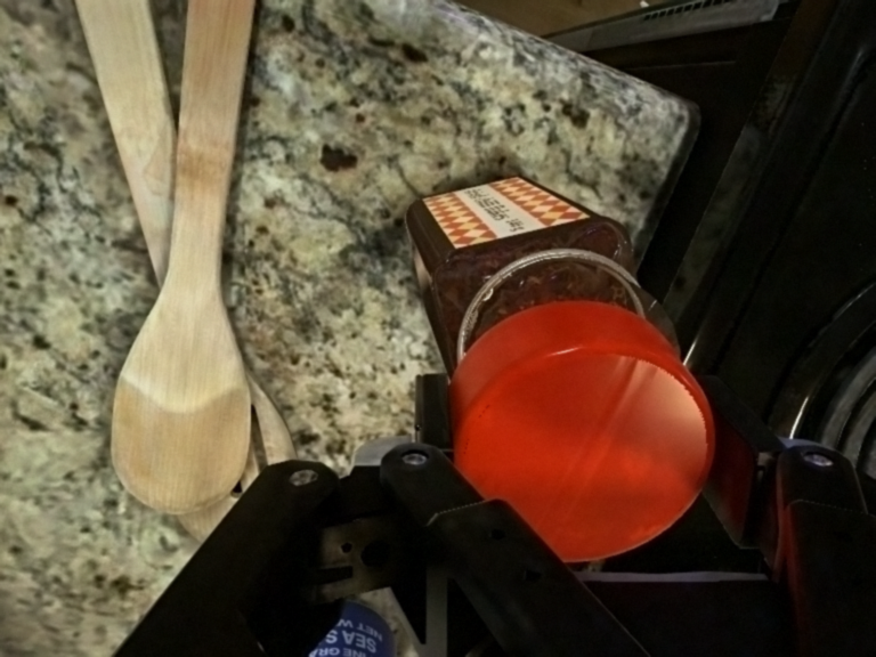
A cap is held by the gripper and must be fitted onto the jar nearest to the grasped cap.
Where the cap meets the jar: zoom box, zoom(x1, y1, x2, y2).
zoom(380, 220, 790, 630)
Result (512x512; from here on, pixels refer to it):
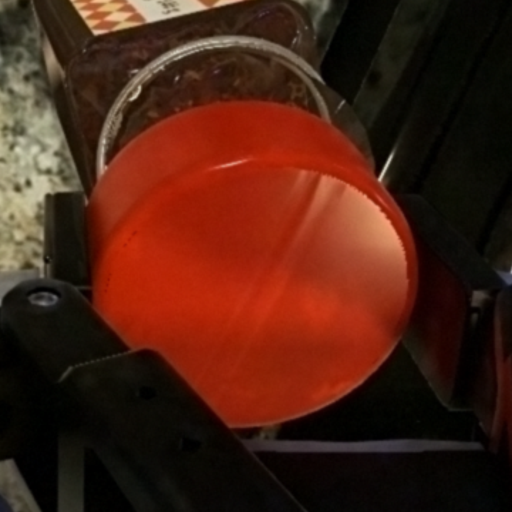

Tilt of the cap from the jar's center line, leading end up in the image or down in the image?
up

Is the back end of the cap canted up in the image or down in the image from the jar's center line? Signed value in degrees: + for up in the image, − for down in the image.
-6

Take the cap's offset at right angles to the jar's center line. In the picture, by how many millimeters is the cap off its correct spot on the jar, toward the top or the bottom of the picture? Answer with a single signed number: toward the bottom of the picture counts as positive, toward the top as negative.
+5 mm

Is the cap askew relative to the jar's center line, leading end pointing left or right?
right

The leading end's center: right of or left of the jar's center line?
left

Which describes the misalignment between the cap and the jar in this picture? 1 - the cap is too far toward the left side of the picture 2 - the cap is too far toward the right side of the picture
1

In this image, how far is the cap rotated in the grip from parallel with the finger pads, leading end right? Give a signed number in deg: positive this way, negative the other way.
-1

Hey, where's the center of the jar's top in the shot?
(251, 195)

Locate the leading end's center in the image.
(229, 236)

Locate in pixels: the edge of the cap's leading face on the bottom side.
(218, 357)

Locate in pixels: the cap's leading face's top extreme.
(241, 96)

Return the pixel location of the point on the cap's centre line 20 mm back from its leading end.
(252, 297)

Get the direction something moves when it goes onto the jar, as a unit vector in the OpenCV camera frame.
[-0.12, -0.32, 0.94]

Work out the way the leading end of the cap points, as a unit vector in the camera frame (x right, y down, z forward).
[-0.03, -0.41, 0.91]

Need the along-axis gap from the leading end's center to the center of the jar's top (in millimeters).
6 mm

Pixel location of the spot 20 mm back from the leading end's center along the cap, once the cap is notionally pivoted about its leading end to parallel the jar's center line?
(263, 286)

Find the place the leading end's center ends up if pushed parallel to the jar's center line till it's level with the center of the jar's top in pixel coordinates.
(220, 222)

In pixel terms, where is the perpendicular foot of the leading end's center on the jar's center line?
(261, 208)
